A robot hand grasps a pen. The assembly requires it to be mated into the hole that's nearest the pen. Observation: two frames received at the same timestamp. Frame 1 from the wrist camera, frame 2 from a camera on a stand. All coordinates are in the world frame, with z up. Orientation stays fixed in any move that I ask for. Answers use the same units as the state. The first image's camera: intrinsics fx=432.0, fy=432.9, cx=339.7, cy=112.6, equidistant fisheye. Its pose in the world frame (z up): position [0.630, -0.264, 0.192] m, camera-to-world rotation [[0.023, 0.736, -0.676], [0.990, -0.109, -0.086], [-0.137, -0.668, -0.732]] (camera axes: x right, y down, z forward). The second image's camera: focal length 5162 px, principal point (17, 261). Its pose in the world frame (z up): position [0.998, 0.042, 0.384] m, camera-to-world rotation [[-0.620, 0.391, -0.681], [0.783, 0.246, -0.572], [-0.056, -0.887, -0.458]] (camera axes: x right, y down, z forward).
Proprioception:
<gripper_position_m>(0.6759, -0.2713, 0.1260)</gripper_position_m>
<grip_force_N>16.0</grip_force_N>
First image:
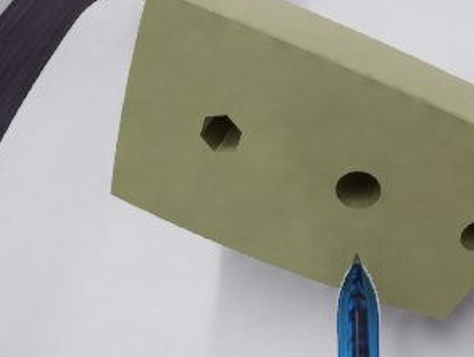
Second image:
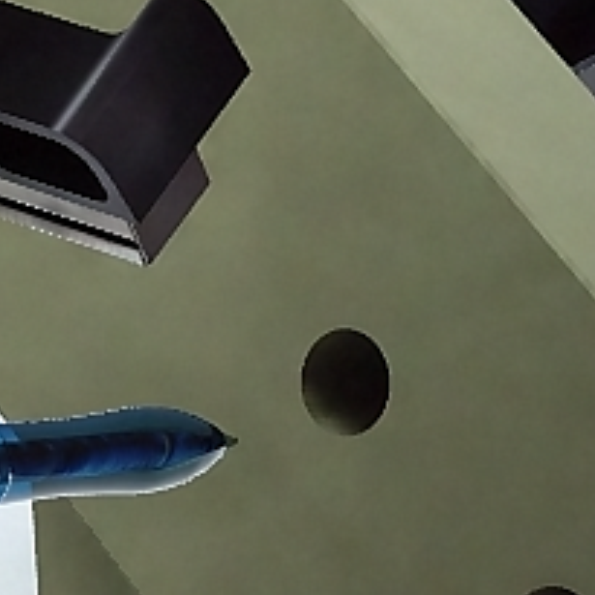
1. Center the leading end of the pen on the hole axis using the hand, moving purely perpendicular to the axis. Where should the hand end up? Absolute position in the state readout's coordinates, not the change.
(0.6732, -0.2708, 0.1322)
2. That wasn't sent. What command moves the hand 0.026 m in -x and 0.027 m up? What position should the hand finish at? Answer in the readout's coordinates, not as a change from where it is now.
(0.6499, -0.2713, 0.1530)
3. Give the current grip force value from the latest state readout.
16.0 N
